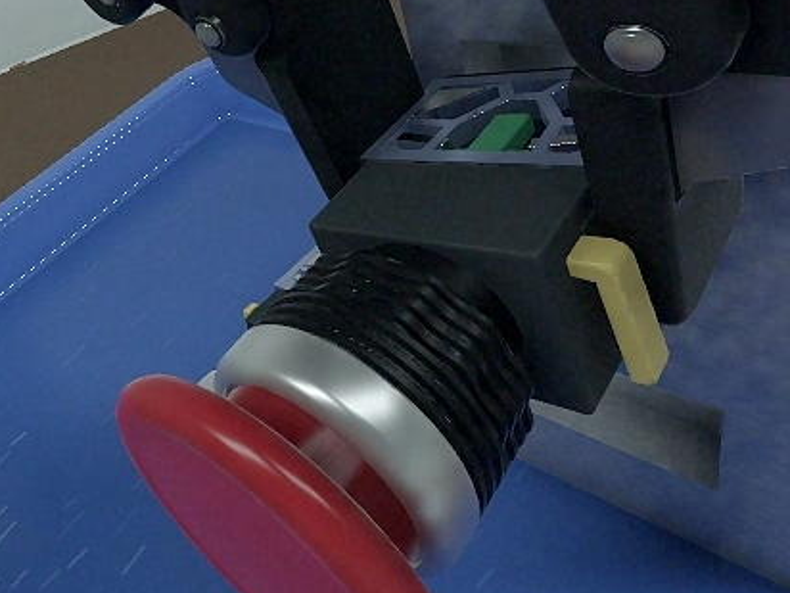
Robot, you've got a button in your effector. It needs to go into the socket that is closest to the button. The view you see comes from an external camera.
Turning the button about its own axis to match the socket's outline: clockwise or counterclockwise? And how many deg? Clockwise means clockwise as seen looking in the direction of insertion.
10 degrees clockwise
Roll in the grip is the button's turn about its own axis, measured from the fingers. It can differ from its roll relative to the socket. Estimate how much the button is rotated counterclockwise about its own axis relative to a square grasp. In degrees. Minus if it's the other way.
+8
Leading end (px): (573, 129)
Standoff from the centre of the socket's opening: 0.5 mm
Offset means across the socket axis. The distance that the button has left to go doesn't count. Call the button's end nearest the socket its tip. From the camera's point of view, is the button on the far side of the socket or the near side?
The far side
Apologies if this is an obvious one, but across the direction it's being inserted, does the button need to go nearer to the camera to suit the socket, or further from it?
nearer
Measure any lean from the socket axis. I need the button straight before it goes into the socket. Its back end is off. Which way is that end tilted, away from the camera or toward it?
Toward the camera.
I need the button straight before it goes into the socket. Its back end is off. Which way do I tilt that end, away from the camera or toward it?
Away from the camera.
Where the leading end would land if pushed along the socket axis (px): (574, 127)
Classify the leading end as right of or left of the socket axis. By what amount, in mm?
0.6 mm left
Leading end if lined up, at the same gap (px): (585, 119)
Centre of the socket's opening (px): (586, 117)
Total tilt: 2 degrees
